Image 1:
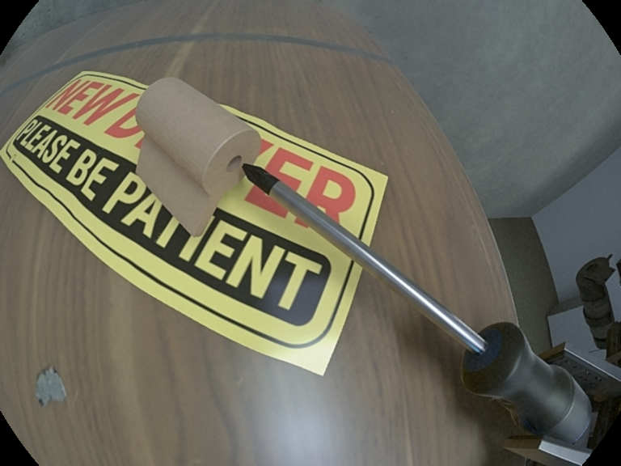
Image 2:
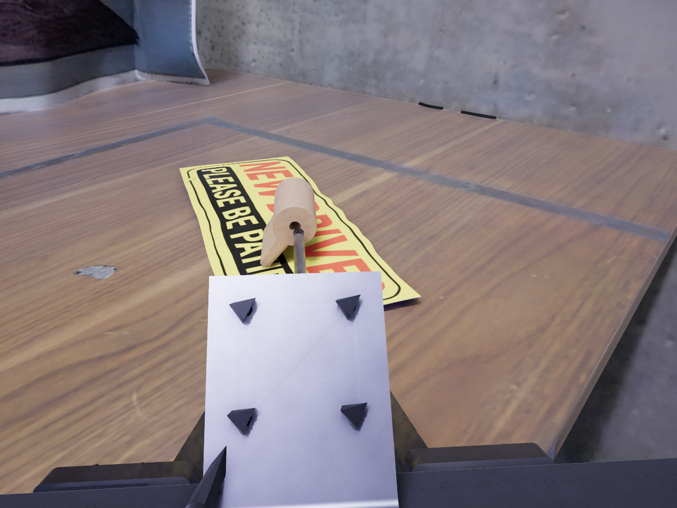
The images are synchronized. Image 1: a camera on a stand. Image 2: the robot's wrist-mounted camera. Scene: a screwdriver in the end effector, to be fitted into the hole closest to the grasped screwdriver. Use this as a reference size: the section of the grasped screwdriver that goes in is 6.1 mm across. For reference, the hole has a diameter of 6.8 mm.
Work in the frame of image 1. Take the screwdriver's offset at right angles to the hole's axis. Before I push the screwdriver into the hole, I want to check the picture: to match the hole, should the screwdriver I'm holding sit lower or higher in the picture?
lower

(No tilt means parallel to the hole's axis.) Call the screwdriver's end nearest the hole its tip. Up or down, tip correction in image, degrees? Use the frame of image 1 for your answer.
Up 2°

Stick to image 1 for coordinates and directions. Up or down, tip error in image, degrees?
Down 2°

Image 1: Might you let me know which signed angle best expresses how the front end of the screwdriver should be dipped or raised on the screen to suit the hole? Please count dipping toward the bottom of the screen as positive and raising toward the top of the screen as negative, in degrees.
-2°

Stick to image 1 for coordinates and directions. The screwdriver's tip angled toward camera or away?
away

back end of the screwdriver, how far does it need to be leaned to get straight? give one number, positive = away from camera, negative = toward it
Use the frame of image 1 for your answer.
+3°

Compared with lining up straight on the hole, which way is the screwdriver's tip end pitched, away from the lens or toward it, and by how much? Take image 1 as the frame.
Away from the lens, 3°
